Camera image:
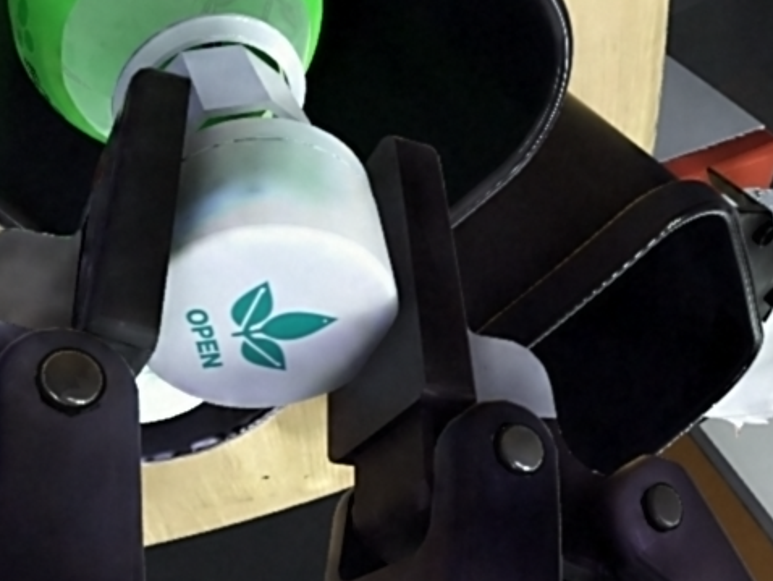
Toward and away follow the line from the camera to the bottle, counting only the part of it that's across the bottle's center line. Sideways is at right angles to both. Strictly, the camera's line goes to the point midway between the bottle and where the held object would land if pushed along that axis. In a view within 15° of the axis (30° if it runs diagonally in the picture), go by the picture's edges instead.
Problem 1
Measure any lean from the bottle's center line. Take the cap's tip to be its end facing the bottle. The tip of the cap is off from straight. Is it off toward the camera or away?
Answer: away
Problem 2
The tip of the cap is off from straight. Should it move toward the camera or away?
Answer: toward
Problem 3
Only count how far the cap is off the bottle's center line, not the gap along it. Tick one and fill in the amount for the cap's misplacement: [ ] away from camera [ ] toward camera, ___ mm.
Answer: Toward camera, 3 mm
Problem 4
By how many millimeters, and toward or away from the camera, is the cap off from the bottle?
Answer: 3 mm toward the camera.
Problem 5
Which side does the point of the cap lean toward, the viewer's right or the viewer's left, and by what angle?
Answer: The viewer's right, 11°
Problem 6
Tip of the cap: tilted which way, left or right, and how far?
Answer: 11° to the right
